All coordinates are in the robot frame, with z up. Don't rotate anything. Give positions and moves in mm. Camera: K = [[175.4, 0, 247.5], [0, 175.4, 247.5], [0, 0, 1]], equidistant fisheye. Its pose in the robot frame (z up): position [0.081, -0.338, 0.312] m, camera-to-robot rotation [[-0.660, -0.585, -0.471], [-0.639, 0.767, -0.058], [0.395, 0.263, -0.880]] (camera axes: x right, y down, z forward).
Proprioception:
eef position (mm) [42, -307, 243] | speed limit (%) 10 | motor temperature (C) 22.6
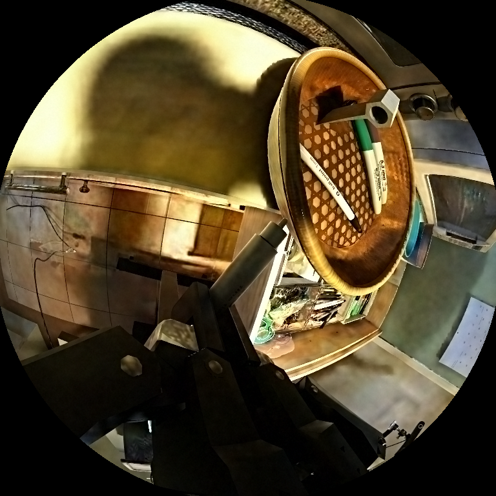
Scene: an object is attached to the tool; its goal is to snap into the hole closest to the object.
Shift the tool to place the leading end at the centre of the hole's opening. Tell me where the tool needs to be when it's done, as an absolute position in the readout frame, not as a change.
[38, -419, 250]
